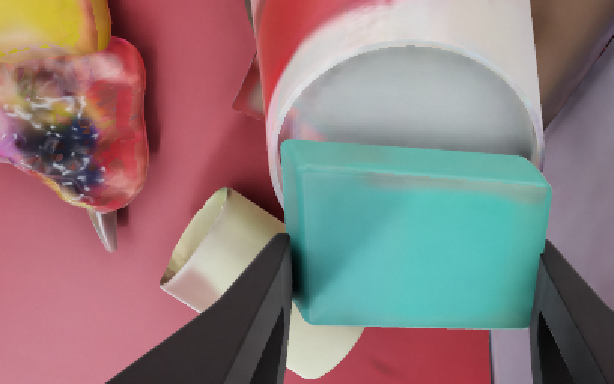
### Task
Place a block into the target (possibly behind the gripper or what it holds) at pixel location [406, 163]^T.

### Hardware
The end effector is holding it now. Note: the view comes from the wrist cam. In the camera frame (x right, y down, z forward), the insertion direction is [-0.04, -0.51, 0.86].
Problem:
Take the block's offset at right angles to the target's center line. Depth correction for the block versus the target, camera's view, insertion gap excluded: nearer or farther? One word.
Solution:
nearer
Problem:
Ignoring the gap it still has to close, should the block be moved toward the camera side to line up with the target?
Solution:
Yes
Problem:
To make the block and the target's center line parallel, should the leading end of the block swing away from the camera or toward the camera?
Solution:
away
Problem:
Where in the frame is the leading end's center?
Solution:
(405, 224)
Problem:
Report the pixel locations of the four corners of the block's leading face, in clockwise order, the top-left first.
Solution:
(280, 137), (534, 142), (514, 301), (289, 299)
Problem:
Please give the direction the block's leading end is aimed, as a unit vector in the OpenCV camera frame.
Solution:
[-0.05, -0.55, 0.83]
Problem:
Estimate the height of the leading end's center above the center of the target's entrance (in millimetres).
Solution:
3.8 mm
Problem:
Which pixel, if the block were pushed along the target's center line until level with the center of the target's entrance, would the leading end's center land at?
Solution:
(405, 212)
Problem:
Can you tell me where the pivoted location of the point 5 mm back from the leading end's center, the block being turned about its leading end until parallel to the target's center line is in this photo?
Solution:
(405, 240)
